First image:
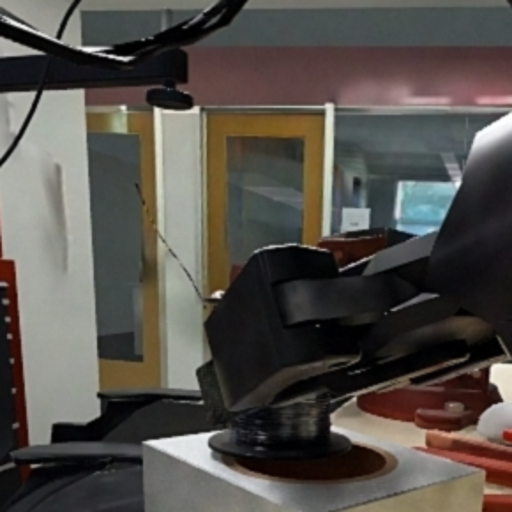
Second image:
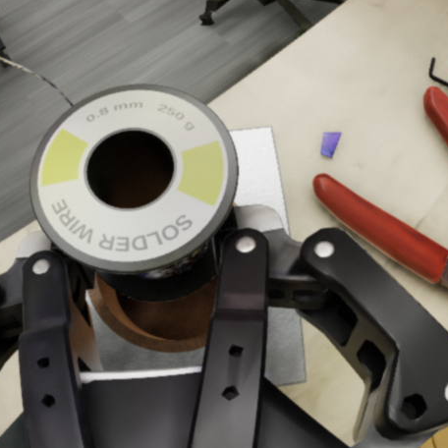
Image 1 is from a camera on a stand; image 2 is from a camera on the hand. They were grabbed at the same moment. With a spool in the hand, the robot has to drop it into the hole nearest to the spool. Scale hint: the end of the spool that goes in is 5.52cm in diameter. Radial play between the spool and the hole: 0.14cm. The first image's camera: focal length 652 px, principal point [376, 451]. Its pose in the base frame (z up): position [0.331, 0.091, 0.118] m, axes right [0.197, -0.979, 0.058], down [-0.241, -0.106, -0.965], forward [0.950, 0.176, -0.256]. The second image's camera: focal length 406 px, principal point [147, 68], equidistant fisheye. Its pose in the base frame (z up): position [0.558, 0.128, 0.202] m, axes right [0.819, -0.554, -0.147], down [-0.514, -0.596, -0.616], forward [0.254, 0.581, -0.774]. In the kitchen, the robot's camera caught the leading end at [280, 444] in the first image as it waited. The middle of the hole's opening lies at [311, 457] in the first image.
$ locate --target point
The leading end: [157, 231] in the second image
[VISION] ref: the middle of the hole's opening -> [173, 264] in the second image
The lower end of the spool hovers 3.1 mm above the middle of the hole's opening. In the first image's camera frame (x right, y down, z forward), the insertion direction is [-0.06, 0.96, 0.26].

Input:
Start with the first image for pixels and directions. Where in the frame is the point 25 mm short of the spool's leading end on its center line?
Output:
[281, 380]
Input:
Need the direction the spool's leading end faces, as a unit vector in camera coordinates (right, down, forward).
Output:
[-0.04, 0.97, 0.23]
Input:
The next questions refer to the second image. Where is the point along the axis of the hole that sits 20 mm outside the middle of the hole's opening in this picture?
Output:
[167, 253]
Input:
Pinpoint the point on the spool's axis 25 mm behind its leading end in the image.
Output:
[148, 208]
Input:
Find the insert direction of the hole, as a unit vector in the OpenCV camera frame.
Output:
[0.15, 0.62, 0.77]
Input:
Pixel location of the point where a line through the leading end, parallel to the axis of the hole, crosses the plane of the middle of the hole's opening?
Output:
[158, 233]
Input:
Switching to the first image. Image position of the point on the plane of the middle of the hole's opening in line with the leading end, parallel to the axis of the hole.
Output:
[280, 451]
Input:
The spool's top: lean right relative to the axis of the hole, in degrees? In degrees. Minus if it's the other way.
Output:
-1
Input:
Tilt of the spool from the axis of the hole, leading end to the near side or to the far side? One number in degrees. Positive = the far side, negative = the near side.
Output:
-2
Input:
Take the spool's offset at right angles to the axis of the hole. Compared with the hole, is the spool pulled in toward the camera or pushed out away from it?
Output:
Pushed out
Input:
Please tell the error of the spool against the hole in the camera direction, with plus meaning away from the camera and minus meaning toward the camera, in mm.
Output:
+6.8 mm
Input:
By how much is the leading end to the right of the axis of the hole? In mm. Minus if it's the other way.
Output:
-11.8
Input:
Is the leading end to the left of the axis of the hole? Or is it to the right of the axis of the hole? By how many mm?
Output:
11.8 mm left
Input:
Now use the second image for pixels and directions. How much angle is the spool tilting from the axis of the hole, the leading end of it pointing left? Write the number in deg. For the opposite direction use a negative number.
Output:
0
